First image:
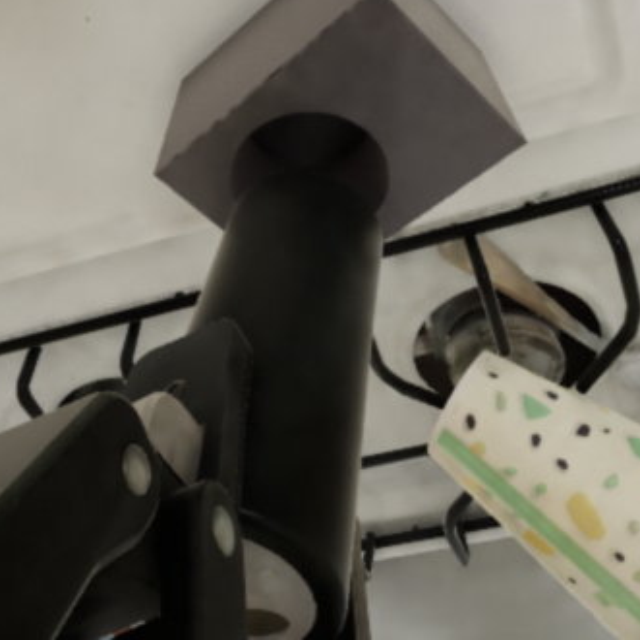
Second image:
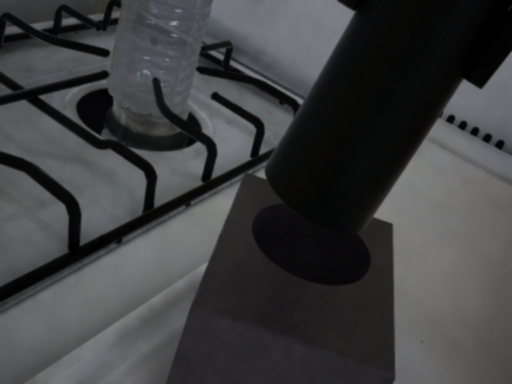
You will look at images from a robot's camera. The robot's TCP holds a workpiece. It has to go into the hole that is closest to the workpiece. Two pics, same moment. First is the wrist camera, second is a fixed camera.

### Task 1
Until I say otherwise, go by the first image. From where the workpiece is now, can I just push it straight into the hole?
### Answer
No. Tilt the workpiece's rear end 8.9° to the right and 4.6° further from the camera, pivoting on its leading end. Shift the workpiece 1 mm to the right and 7 mm nearer to the camera. Then slide it straight in.
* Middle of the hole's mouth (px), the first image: (309, 180)
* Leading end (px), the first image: (305, 236)
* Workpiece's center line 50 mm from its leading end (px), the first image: (268, 381)
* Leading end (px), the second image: (315, 195)
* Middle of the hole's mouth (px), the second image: (311, 241)
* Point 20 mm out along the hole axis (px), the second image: (331, 196)
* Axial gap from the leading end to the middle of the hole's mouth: 15 mm
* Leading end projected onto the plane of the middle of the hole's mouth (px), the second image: (302, 228)
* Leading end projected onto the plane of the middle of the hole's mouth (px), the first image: (304, 201)
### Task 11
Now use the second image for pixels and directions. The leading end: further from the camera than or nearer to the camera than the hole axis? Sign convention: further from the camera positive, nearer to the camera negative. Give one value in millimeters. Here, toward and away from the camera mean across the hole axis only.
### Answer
5
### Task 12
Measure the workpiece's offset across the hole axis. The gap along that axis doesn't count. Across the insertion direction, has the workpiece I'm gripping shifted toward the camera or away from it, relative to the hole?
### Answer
It has shifted away from the camera.
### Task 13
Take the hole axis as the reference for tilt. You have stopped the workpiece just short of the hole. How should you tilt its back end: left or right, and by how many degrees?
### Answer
Left, 8.8°
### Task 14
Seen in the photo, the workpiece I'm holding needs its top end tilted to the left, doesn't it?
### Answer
Yes
